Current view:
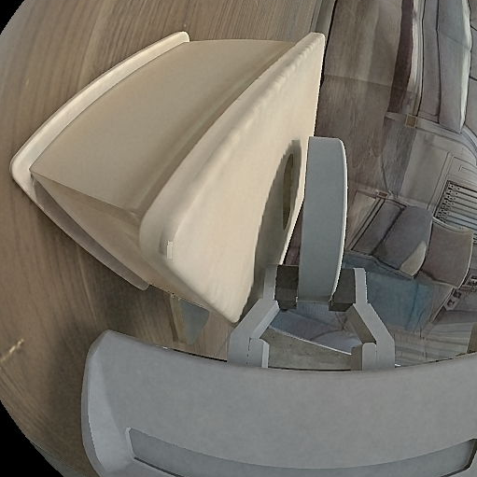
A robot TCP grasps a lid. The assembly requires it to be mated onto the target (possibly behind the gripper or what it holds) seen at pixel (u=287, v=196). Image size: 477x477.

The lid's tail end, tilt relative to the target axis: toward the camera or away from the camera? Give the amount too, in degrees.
Away, 4°
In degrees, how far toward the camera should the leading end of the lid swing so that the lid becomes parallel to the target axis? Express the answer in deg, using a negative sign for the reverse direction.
-4
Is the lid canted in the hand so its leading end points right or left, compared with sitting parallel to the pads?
Left
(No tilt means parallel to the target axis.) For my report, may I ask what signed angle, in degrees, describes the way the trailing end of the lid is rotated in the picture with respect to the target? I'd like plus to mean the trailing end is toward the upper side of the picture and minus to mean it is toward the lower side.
+10°
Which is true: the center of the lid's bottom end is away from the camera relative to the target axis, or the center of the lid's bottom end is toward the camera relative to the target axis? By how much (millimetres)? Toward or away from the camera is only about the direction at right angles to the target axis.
Unclear from this view: probably between 14.0 mm toward and 0.0 mm. I'd look again from closer, or from another side.
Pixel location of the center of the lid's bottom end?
(303, 218)
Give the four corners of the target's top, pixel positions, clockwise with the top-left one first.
(326, 32), (307, 187), (257, 340), (163, 257)
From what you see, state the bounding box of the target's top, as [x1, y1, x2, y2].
[163, 32, 326, 340]
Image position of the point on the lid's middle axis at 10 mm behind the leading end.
(322, 220)
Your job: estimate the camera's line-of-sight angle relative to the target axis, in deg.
81°
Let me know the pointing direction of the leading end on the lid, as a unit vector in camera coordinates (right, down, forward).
[-1.00, -0.07, 0.04]
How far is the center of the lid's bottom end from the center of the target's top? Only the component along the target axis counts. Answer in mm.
12.7 mm
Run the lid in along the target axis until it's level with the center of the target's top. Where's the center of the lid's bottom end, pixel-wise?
(281, 212)
